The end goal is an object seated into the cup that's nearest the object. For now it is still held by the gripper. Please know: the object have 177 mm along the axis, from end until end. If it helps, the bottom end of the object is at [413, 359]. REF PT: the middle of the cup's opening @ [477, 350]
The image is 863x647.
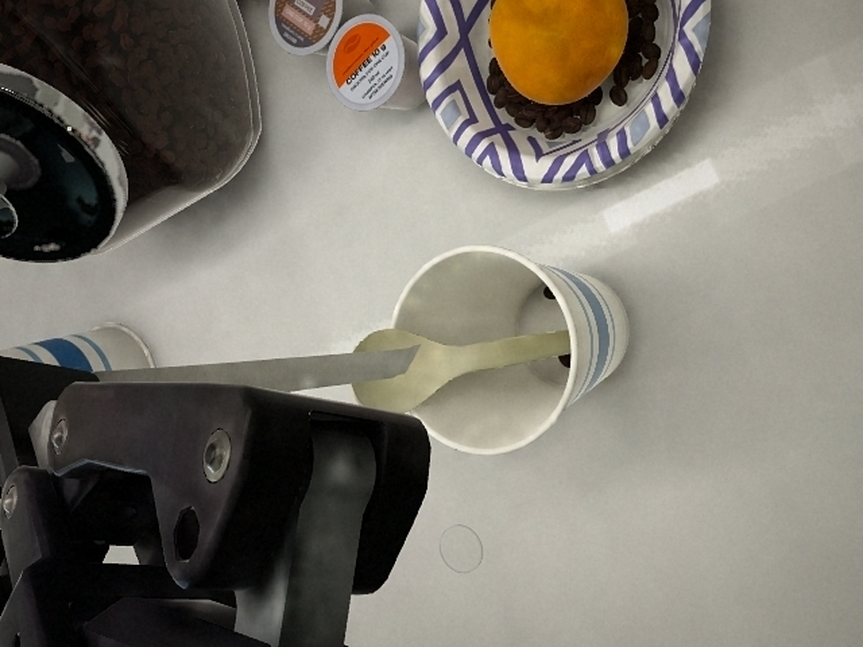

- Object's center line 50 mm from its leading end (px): [329, 367]
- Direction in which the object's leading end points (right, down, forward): [0.50, -0.02, 0.87]
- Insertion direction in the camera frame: [0.49, -0.06, 0.87]
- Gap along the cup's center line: 0.0660 m
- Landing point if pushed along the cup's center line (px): [494, 343]
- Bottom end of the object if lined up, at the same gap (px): [394, 367]
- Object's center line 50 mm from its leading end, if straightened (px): [330, 375]
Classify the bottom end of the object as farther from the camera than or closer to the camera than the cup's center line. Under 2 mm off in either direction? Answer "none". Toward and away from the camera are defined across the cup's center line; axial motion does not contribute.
Closer
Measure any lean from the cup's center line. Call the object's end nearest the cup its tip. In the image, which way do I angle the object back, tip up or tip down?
Tip up
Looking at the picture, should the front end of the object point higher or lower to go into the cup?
higher
